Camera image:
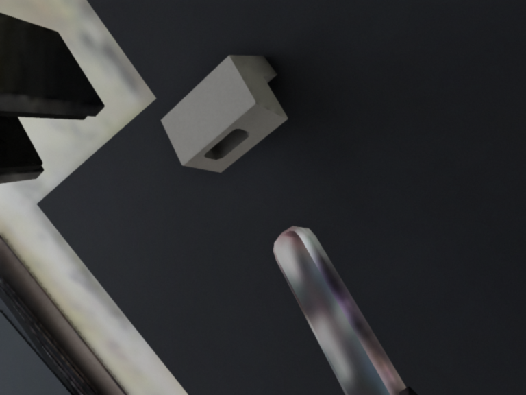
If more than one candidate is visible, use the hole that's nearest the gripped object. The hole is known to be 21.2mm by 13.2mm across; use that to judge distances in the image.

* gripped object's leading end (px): [287, 233]
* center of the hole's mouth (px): [227, 145]
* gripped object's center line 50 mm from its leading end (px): [349, 345]
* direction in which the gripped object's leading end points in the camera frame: [-0.41, -0.75, 0.52]
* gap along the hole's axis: 47.5 mm
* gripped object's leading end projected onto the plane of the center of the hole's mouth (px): [238, 141]
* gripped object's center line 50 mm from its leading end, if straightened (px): [348, 347]
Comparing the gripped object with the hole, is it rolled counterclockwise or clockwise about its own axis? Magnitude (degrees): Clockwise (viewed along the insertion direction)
counterclockwise, 8 deg
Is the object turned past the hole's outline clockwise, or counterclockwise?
counterclockwise
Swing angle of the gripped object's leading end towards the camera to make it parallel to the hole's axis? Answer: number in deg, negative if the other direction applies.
13
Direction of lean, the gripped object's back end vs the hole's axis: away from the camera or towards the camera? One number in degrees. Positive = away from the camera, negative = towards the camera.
-13
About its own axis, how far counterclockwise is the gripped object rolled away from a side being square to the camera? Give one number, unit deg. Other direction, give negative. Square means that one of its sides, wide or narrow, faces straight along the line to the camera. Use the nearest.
31
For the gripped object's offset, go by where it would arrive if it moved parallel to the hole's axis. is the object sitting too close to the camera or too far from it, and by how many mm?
too far from the camera, 2.4 mm
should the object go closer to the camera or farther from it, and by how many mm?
closer to the camera, 2.4 mm
